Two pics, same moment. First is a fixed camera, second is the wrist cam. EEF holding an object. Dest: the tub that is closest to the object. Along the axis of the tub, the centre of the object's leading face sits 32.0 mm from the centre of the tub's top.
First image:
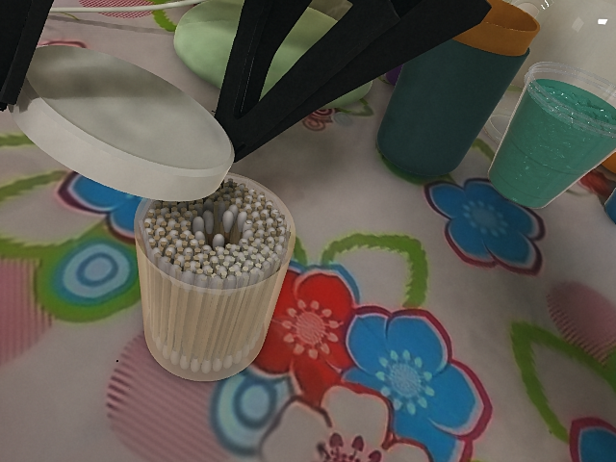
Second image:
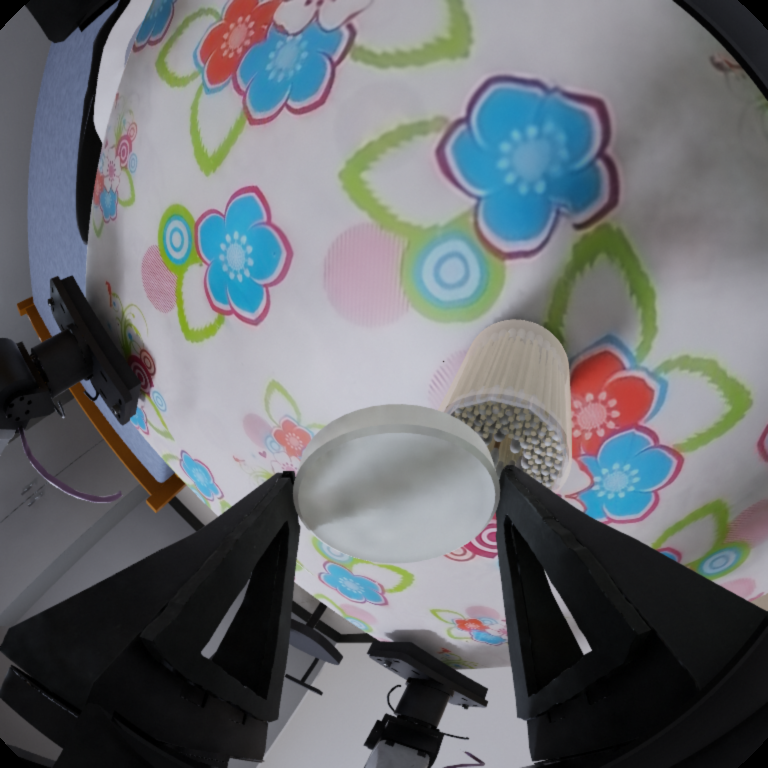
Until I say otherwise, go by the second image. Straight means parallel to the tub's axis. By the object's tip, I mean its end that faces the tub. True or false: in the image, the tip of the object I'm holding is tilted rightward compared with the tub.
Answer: False

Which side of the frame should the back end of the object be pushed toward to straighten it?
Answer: Left

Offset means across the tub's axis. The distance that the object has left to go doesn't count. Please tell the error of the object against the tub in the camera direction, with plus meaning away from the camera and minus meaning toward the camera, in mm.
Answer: -5.2 mm

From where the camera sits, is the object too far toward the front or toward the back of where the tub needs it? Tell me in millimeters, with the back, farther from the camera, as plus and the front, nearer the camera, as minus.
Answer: -5.2 mm

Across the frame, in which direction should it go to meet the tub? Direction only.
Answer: right

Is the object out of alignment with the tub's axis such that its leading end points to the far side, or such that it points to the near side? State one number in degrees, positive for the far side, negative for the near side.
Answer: 5.4

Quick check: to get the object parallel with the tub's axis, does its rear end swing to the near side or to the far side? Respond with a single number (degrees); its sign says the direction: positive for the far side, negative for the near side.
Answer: 5.4
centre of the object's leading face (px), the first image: [128, 133]
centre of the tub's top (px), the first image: [218, 221]
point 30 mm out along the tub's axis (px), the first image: [225, 150]
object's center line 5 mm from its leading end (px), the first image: [135, 118]
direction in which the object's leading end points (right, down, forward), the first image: [-0.54, 0.71, 0.46]
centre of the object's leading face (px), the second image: [397, 486]
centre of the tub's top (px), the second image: [496, 460]
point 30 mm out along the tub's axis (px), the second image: [477, 525]
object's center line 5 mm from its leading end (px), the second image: [397, 499]
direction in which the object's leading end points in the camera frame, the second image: [0.01, -0.49, 0.87]
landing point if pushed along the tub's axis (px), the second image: [432, 423]
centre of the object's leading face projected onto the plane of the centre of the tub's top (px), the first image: [136, 215]
